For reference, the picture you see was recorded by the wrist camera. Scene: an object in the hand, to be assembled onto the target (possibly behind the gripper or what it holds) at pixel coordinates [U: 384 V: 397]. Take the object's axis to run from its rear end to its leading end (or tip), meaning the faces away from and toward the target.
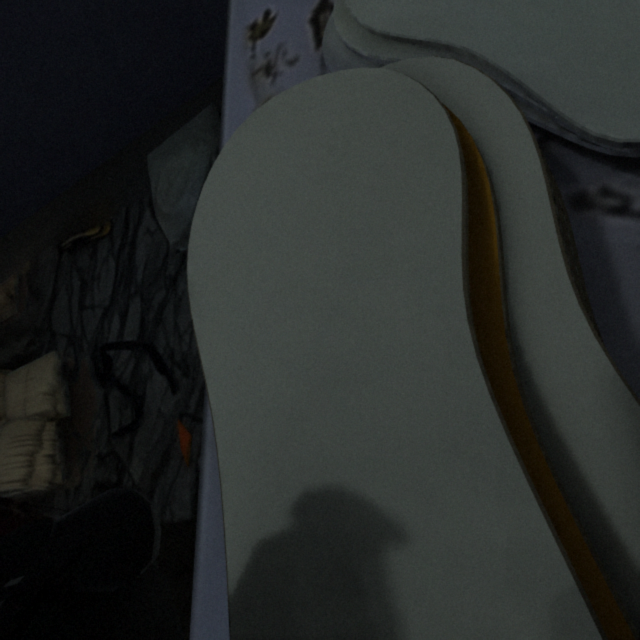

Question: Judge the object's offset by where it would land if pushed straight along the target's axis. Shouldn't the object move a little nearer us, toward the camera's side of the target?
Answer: Yes

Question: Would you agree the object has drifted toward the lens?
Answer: No

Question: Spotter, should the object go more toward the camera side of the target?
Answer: Yes

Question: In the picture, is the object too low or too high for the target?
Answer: It's too high in the picture.

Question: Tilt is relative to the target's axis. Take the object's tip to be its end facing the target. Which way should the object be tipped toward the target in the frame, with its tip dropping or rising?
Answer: rising

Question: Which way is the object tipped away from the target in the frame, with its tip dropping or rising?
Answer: dropping
